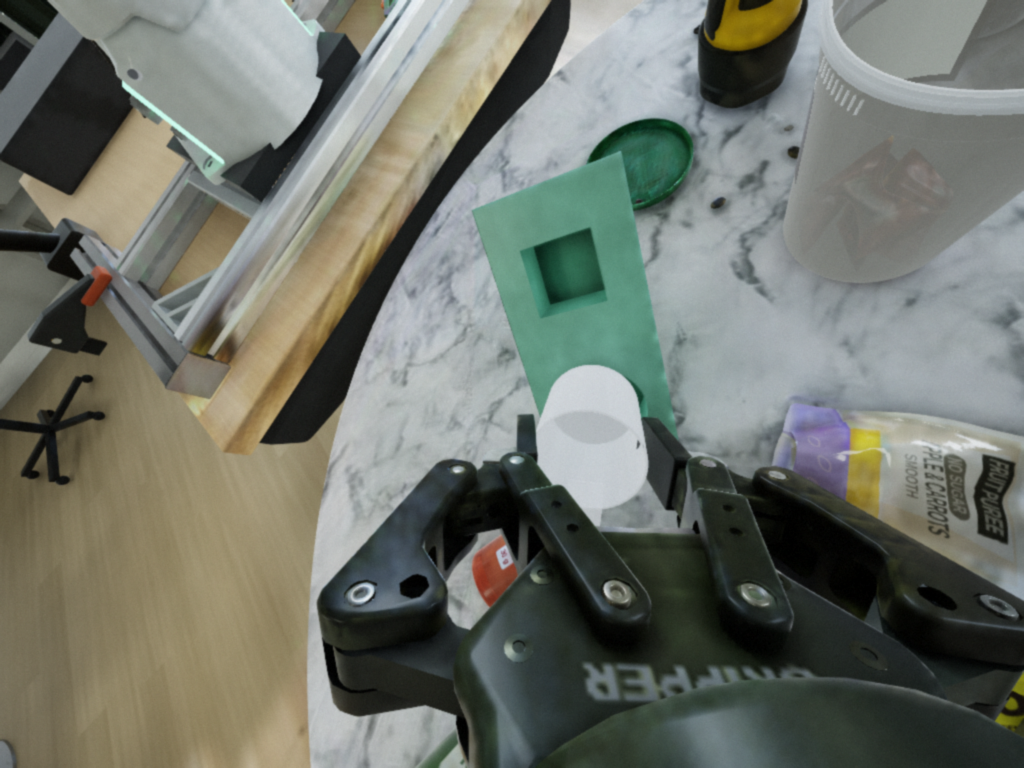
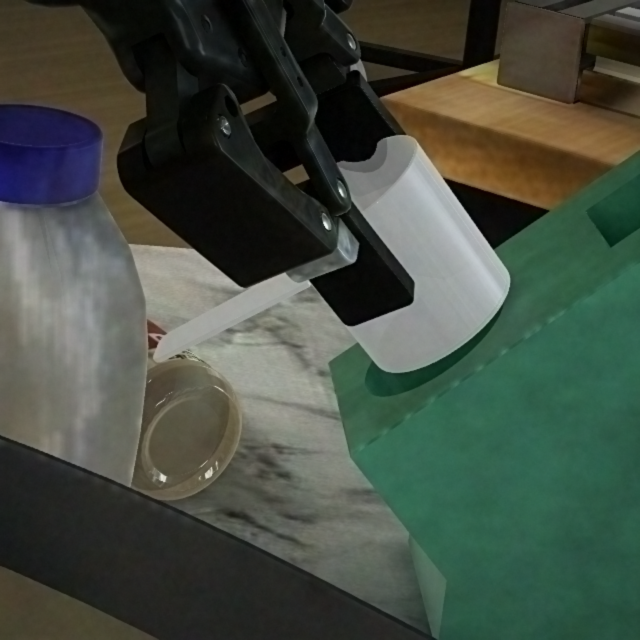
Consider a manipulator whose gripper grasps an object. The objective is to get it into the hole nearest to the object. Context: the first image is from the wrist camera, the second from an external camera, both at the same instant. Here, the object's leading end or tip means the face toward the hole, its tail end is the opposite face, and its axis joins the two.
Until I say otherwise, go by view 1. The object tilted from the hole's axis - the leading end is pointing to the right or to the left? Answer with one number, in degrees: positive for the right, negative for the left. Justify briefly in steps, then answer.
Leading end at (592, 405)
30 mm back along its center line: (589, 436)
If it were straight, that would be at (587, 437)
The difference has a component of 1.6 px to the right
At about 2.33 px/mm, that's 1.6 / 2.33 = 0.7 mm
Its tail end leans asin(0.7 / 30) = 1° that way, so its leading end points to the left
=> -1

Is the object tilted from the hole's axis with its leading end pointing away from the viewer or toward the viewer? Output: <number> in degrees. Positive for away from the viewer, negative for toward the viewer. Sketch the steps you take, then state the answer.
If it were straight, the object would be seen about 28° from end-on
It's seen about 27° from end-on
Its tail end leans 28 - 27 = 1° toward the viewer, so its leading end points away from the viewer
=> 1

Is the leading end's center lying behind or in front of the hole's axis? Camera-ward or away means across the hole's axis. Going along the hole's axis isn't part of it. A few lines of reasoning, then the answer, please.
View 1: leading end at (592, 405), hole at (600, 412)
View 2: leading end at (443, 320), hole at (433, 340)
Let g be the gap along the axis, d the offset away from view 1's camera, and s the offset to the right in view 1
s ≈ -4.5 mm
In view 1 it looks -2.7 mm out along the axis: 0.48 g + 0.88 d + 0.02 s = -2.7
In view 2 it looks 2.8 mm out along the axis: 0.92 g + 0.17 d - 0.34 s = 2.8
Solving: g = 2.1 mm, d = -4.1 mm
=> in front

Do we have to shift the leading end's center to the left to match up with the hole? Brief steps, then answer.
Leading end at (592, 405), hole at (600, 412)
Gap along the axis ≈ 2.1 mm
Pushed straight in, it lands at (592, 404)
Its miss has a component of 8.9 px to the left
Scale that way ≈ 2.0 px/mm
Offset = 8.9 / 2.0 = 4.4 mm
=> no
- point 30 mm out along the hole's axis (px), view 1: (597, 443)
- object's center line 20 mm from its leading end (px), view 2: (404, 267)
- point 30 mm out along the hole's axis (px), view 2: (373, 259)
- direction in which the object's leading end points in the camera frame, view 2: [0.56, 0.74, 0.37]
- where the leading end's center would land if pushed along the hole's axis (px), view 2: (447, 325)

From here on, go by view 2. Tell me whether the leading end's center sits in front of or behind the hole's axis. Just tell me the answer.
behind

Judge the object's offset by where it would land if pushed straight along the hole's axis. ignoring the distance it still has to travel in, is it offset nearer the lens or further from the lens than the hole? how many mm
further from the lens, 2.2 mm
